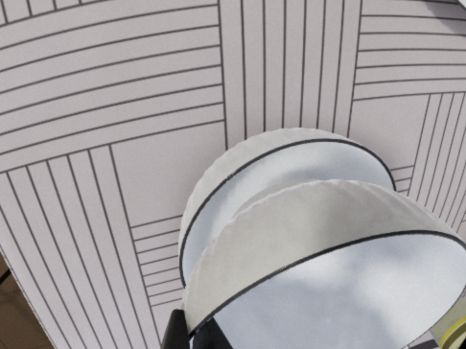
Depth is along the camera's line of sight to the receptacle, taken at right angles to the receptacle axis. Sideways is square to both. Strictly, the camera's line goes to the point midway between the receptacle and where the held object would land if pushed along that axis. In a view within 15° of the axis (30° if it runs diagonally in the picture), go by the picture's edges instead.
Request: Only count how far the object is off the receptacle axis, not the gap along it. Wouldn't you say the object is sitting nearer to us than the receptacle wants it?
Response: Yes
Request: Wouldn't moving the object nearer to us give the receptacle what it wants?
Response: No
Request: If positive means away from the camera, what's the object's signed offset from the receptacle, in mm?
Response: -24.2 mm
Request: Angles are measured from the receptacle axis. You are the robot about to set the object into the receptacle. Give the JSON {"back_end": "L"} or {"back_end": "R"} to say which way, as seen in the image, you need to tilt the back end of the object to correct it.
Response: {"back_end": "R"}
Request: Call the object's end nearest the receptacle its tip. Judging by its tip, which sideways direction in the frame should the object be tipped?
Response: Left
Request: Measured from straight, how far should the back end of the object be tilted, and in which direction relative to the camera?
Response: 6°, toward the camera
